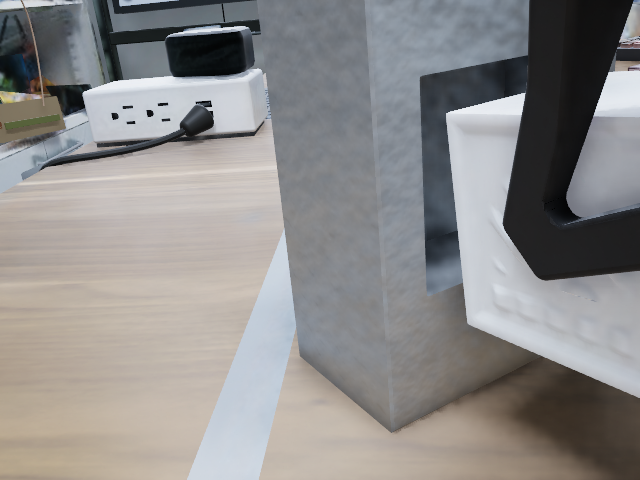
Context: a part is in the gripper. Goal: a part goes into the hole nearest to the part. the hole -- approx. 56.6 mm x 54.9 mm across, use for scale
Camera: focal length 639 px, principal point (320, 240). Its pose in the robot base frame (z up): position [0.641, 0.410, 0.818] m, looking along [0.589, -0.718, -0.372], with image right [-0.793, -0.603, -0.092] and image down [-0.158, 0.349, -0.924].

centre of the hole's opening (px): (508, 168)
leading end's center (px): (536, 194)
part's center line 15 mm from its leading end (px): (587, 203)
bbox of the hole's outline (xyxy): [419, 43, 587, 297]
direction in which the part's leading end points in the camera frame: [-0.49, -0.18, 0.85]
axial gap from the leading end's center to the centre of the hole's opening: 9.5 mm
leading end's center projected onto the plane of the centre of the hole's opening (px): (507, 187)

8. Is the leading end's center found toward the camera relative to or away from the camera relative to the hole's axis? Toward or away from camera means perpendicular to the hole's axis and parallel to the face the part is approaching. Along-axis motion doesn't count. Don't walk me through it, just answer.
away

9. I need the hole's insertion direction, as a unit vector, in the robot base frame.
[0.93, -0.36, 0.00]

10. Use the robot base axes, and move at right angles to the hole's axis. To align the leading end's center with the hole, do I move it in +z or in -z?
+z

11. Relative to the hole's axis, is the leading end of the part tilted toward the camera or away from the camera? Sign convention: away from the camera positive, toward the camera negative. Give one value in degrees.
+4

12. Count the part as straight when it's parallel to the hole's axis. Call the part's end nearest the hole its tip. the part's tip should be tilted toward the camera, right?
yes

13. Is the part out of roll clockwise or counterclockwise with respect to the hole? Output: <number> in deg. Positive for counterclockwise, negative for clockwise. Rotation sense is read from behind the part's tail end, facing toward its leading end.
+1

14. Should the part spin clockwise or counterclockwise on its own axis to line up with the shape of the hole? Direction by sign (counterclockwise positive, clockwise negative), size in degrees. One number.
-1

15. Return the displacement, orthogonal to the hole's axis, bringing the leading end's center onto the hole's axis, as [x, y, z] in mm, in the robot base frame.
[-0.1, -0.2, 5.0]

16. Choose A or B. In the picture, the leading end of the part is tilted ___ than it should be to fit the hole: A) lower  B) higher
A

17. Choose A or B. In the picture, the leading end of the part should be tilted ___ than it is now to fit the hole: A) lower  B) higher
B

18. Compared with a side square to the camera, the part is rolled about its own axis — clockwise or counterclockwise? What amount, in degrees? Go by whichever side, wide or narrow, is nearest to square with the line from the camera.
counterclockwise, 21°
